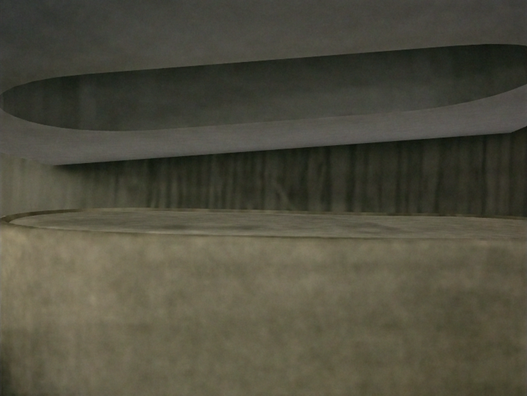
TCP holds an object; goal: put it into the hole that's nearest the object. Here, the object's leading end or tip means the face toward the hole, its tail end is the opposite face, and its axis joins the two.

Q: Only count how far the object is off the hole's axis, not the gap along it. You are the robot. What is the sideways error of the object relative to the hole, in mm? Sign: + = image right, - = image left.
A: +2 mm

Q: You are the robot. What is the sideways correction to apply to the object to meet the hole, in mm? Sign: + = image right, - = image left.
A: -2 mm

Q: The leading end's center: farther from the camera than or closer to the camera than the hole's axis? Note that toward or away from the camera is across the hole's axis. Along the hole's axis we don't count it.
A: closer

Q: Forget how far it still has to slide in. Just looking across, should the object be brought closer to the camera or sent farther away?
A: farther away

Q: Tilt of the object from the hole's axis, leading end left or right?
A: right

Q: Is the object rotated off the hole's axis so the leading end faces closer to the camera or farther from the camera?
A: closer

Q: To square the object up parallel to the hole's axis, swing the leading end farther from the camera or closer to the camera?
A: farther

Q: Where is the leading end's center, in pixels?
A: [295, 217]

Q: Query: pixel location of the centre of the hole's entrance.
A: [273, 97]

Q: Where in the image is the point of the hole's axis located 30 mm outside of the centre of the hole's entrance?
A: [287, 312]

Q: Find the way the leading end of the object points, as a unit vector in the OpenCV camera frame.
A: [0.01, -1.00, -0.05]

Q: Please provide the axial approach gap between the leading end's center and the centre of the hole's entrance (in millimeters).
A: 17

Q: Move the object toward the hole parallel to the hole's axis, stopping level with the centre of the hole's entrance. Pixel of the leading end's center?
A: [285, 82]
